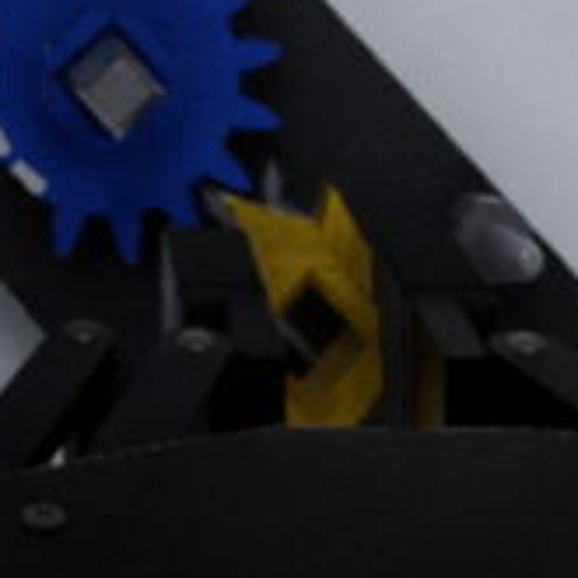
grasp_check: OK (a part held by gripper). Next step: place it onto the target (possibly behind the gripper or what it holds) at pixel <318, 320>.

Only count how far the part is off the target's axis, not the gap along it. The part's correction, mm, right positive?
3.0 mm
